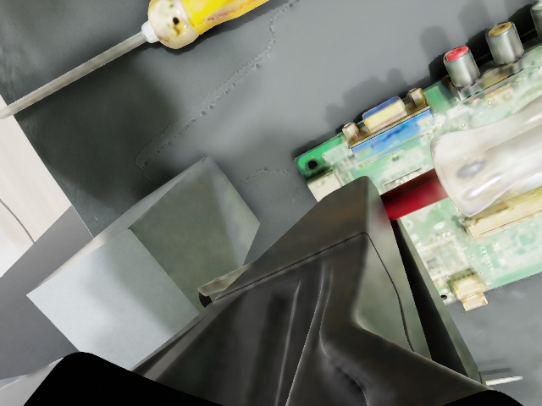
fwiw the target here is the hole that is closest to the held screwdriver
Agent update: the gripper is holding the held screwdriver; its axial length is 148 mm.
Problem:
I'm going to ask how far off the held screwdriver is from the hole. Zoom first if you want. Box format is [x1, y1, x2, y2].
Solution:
[110, 230, 270, 390]
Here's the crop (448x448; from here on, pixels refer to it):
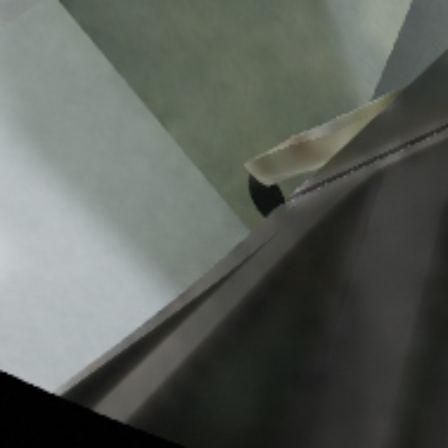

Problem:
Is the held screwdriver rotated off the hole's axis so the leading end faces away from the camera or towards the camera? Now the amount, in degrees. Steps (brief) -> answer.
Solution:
If it were straight, the held screwdriver would be seen about 56° from end-on
It's seen about 45° from end-on
Its back end leans 56 - 45 = 11° towards the camera, so its leading end points away from the camera
Answer: Away, 11 degrees

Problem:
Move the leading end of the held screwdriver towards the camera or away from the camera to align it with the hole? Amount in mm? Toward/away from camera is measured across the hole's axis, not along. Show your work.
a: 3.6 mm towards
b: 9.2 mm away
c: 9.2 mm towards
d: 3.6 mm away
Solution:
Leading end at (255, 175), hole at (267, 196)
Gap along the axis ≈ 6.0 mm
Pushed straight in, it lands at (208, 200)
Its miss has a component of 55.3 px towards the camera
Scale that way ≈ 6.02 px/mm
Offset = 55.3 / 6.02 = 9.2 mm
Answer: b

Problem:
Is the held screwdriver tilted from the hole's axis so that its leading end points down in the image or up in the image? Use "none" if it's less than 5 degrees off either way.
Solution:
none

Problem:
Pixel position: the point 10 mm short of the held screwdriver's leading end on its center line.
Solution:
(330, 142)

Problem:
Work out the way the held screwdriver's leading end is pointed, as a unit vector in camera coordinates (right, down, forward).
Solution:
[-0.75, 0.41, 0.52]
